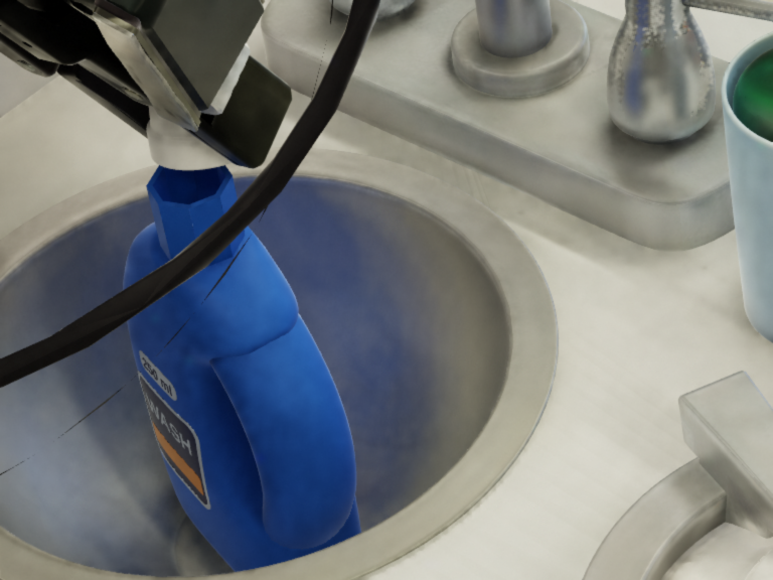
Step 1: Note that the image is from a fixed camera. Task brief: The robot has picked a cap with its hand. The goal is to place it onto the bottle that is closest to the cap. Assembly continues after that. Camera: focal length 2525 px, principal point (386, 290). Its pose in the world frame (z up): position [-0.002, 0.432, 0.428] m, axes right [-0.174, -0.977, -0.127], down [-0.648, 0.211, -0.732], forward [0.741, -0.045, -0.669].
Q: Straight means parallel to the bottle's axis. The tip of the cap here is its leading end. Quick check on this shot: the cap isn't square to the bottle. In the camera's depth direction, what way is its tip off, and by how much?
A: Toward the camera, 15.4°
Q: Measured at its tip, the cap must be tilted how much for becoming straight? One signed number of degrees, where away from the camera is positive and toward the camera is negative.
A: +15.4°
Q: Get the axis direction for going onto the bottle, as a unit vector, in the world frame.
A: [0.00, 0.00, -1.00]
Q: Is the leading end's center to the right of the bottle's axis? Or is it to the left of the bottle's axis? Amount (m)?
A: right, 0.0052 m
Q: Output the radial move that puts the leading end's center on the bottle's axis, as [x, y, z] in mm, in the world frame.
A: [-5.6, 5.1, 0.0]
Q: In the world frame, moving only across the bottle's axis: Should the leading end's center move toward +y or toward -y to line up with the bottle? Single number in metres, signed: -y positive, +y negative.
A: -0.0051
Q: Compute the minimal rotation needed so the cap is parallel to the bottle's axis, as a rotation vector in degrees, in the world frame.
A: [-3, -15, 0]
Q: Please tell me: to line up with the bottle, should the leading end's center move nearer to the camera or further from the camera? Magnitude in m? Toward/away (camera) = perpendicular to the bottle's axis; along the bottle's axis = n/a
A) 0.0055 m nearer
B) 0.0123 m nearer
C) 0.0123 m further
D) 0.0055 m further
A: A
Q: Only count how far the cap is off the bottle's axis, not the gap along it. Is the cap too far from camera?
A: Yes
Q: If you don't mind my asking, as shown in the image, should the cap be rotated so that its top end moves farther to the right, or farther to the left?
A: Its top end should move 3.7° farther to the left.
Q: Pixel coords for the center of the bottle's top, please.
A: (189, 180)
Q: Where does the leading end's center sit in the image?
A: (204, 148)
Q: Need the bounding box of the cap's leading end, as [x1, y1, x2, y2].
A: [150, 126, 258, 171]
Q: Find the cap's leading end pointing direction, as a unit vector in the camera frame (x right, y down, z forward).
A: [0.11, 0.89, 0.44]
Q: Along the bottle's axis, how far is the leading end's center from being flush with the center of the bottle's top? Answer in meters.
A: 0.0039 m
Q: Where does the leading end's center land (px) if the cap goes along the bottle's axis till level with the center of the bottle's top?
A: (207, 161)
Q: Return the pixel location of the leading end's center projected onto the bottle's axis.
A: (186, 167)
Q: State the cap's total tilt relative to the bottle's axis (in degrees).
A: 15.8 deg
